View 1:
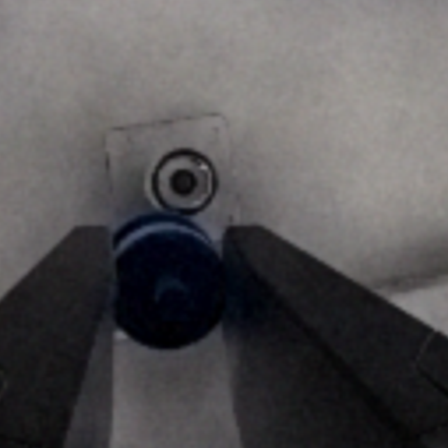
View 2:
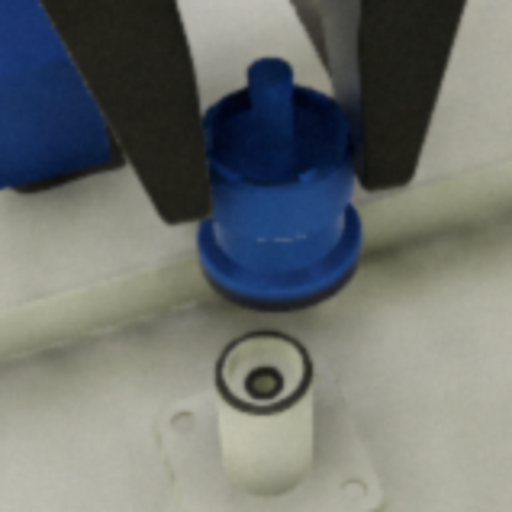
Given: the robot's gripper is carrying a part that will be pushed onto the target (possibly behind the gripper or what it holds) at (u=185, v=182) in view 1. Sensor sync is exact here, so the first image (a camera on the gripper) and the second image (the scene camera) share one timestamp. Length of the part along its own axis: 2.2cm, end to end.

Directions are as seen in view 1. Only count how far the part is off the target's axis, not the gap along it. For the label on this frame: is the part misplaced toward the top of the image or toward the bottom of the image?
Bottom

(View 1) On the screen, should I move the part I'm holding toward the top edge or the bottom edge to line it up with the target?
top

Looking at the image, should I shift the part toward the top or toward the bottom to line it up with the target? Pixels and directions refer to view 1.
Shift it toward the top of the image.

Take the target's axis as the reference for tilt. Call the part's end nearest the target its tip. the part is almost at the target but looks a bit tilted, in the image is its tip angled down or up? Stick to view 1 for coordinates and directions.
its tip is angled up.

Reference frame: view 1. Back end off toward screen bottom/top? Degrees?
Toward screen bottom, 6°

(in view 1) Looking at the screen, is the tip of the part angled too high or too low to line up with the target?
Too high

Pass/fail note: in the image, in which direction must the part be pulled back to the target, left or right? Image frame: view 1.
Right

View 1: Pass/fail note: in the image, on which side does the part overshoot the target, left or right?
Left

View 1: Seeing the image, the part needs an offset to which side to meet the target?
The right
